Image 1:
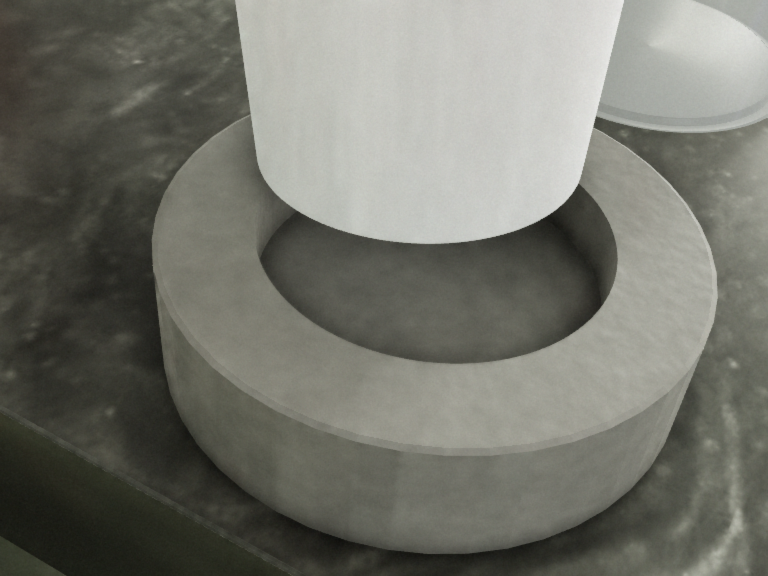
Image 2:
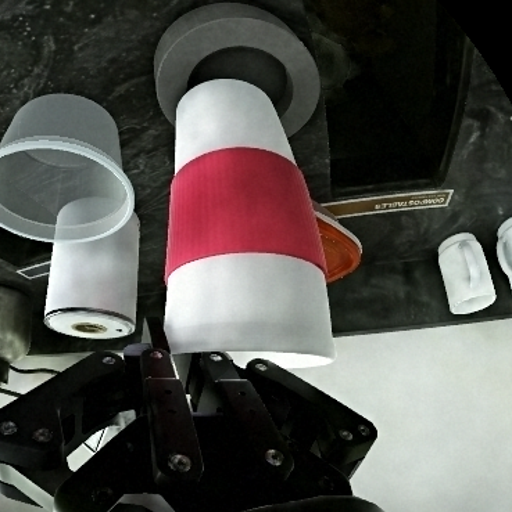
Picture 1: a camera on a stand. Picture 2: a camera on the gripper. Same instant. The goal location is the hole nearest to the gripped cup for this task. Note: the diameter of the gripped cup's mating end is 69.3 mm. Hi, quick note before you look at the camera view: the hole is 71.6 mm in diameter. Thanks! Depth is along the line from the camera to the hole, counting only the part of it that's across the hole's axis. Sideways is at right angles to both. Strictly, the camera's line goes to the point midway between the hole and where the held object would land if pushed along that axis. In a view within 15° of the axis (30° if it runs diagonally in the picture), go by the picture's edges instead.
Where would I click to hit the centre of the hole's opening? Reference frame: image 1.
(436, 230)
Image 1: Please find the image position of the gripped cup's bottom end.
(419, 153)
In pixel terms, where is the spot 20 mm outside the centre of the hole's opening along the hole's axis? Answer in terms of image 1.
(447, 147)
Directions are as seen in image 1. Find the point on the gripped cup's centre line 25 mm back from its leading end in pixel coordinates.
(424, 41)
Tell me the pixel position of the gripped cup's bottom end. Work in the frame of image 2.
(225, 115)
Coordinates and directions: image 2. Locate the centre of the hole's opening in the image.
(241, 92)
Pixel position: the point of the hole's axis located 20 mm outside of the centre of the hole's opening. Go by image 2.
(248, 110)
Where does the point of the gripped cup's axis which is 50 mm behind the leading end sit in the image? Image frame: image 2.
(236, 172)
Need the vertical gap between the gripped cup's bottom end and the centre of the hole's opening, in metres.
0.004 m
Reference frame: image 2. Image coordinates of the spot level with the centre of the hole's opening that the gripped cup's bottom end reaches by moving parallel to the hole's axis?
(224, 112)
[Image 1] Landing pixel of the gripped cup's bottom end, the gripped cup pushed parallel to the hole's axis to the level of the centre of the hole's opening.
(417, 168)
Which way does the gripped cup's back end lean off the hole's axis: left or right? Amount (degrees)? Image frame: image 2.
left, 3.4°
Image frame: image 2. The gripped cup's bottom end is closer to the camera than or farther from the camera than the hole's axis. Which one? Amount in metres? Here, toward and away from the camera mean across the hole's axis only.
farther, 0.013 m
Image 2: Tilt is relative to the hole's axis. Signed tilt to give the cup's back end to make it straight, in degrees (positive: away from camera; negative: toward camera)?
-5.2°
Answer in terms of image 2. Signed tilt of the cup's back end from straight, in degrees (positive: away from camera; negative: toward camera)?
+5.2°
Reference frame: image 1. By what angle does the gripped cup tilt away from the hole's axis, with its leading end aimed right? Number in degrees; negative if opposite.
3.2
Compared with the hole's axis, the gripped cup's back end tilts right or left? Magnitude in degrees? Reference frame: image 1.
left, 3.2°
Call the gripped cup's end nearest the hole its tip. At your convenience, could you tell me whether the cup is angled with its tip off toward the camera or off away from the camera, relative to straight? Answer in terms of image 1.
Toward
